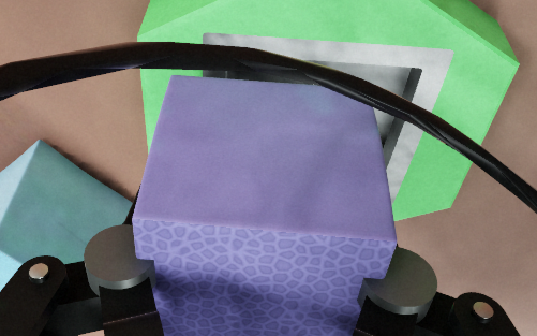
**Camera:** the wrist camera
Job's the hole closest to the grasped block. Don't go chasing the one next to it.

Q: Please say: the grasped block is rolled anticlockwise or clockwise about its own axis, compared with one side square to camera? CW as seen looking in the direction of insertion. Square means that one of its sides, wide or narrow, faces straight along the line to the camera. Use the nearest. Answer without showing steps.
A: clockwise
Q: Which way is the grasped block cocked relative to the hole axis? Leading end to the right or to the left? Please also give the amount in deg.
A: 0.5° left
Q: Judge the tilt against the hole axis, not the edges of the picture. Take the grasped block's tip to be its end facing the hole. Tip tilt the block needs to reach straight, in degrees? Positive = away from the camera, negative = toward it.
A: -3.9°
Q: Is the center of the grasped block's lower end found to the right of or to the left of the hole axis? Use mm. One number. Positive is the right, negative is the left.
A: -17.3
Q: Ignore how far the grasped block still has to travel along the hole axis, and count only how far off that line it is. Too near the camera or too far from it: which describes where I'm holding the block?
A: Too near the camera.
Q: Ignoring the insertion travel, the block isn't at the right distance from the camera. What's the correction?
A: Move it farther from the camera.
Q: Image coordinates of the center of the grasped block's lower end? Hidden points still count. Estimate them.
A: (261, 155)
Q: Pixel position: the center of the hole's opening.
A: (310, 132)
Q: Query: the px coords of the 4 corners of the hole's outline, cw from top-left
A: (226, 54), (423, 68), (380, 196), (221, 183)
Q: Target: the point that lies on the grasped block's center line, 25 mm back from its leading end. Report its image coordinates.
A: (259, 208)
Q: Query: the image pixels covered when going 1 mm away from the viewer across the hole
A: 2.0
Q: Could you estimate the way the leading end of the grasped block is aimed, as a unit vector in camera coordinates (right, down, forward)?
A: [0.08, -0.63, 0.77]
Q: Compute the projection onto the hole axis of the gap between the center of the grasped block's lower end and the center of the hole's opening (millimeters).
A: 16.9
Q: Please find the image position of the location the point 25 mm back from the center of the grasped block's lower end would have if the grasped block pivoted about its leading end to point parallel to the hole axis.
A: (258, 212)
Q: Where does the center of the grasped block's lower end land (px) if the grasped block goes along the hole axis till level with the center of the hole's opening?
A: (263, 122)
